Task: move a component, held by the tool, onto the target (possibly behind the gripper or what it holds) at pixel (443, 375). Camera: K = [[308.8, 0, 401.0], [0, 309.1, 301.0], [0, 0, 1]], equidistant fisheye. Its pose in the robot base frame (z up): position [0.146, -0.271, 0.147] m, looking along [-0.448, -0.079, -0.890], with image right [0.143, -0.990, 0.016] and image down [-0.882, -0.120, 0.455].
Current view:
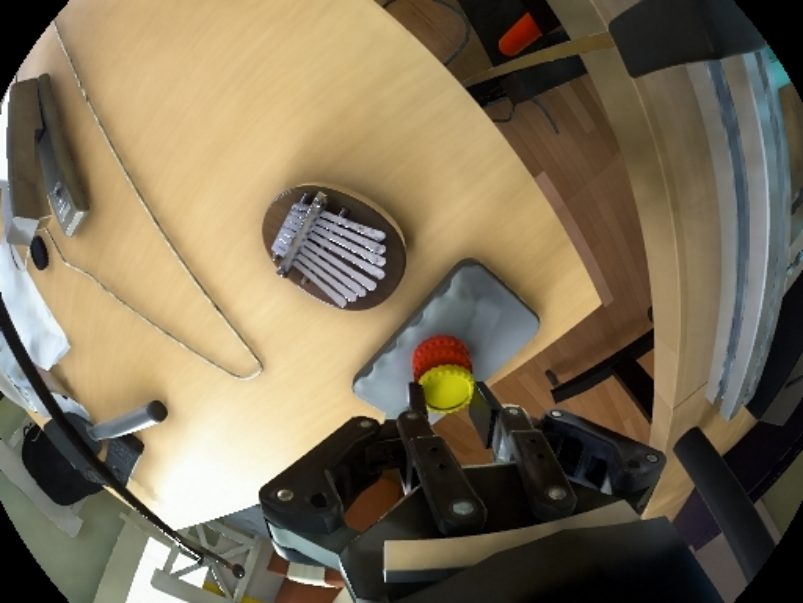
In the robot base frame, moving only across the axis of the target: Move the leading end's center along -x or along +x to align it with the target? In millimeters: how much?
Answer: 7.4 mm +x
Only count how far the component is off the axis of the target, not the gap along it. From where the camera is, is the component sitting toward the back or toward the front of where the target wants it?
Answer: back
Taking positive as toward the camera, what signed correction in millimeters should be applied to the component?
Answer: +7.9 mm
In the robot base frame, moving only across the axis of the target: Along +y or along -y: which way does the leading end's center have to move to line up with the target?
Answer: +y
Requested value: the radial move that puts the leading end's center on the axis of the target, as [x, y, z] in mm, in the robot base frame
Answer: [7.4, 2.8, 0.0]
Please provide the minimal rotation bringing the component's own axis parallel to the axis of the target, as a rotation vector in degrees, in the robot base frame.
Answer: [0, -1, 0]
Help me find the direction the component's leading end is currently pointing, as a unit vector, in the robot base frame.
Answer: [-0.01, 0.01, -1.00]
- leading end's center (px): (445, 386)
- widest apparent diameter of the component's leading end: 58 px
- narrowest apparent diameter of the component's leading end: 42 px
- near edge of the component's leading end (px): (441, 364)
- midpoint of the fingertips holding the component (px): (445, 396)
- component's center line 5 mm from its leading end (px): (446, 392)
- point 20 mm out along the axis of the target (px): (448, 402)
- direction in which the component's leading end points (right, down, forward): [-0.02, -0.45, 0.89]
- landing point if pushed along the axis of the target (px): (445, 386)
